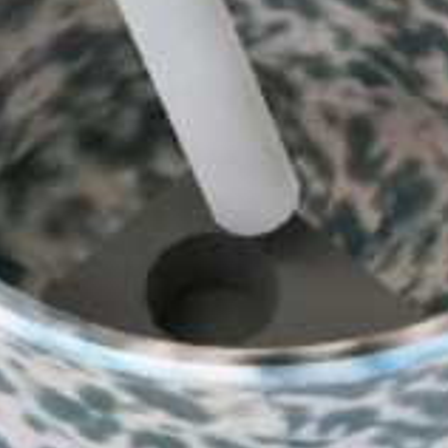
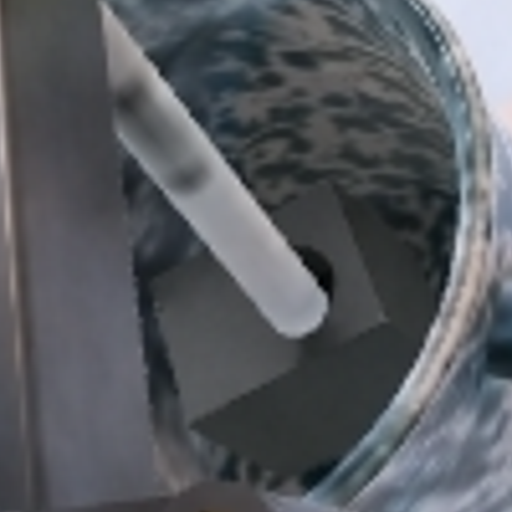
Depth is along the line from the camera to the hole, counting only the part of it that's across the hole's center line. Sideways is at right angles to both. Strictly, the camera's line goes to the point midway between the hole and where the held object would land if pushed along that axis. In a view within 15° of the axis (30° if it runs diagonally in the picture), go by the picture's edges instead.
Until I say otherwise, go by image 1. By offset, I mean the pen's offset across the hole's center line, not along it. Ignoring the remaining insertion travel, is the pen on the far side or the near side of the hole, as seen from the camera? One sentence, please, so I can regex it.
It is on the far side.
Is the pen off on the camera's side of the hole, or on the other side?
the other side
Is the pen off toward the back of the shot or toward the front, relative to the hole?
Toward the back
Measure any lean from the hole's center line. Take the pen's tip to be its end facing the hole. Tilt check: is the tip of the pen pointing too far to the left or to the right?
right
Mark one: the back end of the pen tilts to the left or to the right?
left
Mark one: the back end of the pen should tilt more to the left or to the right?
right
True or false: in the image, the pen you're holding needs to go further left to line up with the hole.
True
